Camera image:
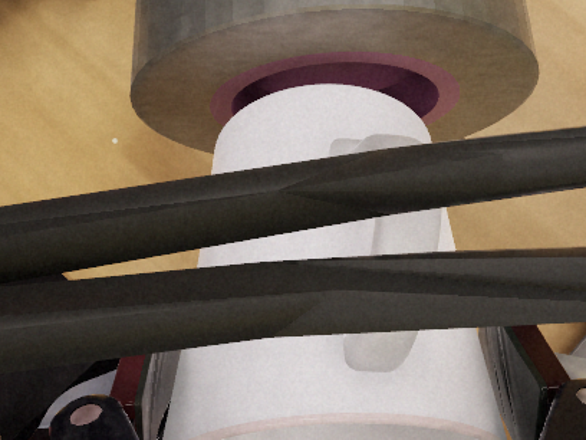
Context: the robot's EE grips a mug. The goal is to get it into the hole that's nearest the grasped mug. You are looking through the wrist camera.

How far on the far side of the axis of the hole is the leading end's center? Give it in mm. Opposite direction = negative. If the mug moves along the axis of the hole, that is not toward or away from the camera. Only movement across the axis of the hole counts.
-9.3
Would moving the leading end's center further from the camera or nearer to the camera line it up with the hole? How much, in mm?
further, 9.3 mm
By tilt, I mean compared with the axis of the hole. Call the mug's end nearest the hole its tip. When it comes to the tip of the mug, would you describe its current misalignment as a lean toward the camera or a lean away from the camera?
Away
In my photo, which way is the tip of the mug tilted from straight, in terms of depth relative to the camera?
Away from the camera
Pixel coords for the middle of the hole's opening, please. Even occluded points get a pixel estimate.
(335, 106)
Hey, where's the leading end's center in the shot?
(323, 157)
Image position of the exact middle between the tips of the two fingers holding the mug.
(327, 309)
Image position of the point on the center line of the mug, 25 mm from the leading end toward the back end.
(326, 231)
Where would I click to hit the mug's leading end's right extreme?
(431, 151)
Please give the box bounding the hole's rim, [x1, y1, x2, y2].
[231, 62, 438, 140]
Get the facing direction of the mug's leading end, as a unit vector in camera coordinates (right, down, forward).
[-0.04, -0.73, 0.68]
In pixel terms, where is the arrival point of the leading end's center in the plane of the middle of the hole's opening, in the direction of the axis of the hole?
(319, 96)
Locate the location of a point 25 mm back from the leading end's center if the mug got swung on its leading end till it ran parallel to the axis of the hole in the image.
(328, 243)
